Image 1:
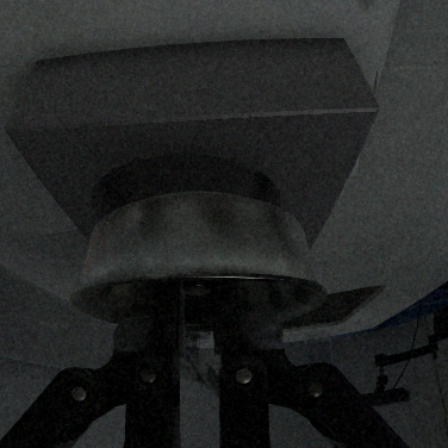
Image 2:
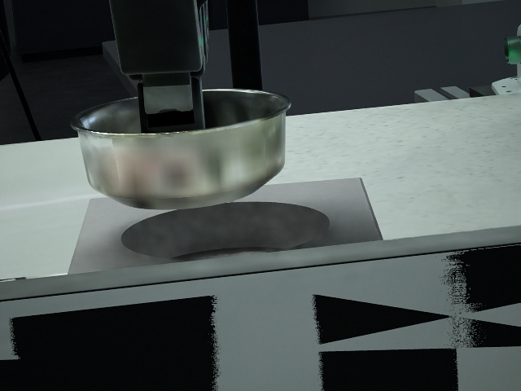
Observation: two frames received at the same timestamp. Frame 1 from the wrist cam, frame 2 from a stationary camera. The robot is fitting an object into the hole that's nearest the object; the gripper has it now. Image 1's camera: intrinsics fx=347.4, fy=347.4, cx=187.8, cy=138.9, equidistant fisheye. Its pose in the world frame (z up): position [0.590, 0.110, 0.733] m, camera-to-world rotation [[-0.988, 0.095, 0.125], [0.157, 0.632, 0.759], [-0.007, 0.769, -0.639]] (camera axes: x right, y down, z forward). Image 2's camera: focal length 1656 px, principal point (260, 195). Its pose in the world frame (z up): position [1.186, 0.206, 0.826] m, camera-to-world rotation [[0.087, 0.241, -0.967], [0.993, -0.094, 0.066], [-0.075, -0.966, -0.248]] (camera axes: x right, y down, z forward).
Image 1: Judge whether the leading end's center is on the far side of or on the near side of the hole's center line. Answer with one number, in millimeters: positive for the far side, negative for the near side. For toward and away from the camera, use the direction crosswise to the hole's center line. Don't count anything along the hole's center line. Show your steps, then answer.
Image 1: leading end at (197, 229), hole at (185, 211)
Image 2: leading end at (188, 191), hole at (225, 229)
Let g be the gap along the axis, d the offset away from image 1's camera, and s the offset to the right in image 1
s ≈ 4.2 mm
In image 1 it looks 6.2 mm out along the axis: 0.88 g + 0.47 d - 0.01 s = 6.2
In image 2 it looks -12.1 mm across the axis (right is positive): 0.99 d + 0.11 s = -12.1
Solving: g = 13.9 mm, d = -12.7 mm
Final answer: -12.7
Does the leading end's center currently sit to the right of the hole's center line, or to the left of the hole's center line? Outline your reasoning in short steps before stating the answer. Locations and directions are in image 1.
Leading end at (197, 229), hole at (185, 211)
Gap along the axis ≈ 13.6 mm
Pushed straight in, it lands at (197, 195)
Its miss has a component of 11.1 px right
Scale that way ≈ 2.62 px/mm
Offset = 11.1 / 2.62 = 4.2 mm
Final answer: right
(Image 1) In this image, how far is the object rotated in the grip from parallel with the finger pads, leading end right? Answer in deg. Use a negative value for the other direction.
0
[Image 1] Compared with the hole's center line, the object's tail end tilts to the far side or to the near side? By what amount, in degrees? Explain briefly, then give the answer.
If it were straight, the object would be seen about 65° from end-on
It's seen about 65° from end-on
Its tail end leans 65 - 65 = 0°
Final answer: 0°
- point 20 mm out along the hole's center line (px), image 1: (185, 258)
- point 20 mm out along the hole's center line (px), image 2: (220, 175)
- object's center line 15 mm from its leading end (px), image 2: (184, 151)
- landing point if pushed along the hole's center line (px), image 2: (191, 227)
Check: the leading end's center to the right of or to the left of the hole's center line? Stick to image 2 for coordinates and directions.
left
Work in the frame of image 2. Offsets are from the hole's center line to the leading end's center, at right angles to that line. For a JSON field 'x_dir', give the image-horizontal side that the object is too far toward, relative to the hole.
left
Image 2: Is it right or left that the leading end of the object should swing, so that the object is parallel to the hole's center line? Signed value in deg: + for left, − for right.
0
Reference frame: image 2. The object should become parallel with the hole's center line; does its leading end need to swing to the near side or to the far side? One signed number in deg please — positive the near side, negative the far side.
0
